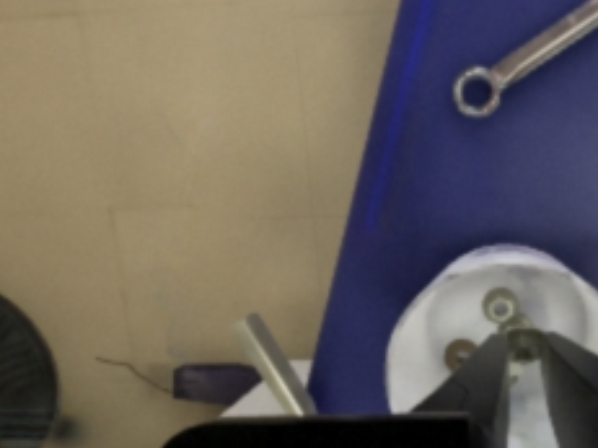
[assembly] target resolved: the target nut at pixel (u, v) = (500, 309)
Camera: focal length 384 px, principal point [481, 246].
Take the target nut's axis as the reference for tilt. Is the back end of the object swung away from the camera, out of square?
Yes
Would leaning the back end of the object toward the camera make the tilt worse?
No
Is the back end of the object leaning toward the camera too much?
No
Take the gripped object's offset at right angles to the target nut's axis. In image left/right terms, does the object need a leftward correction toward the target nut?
Yes
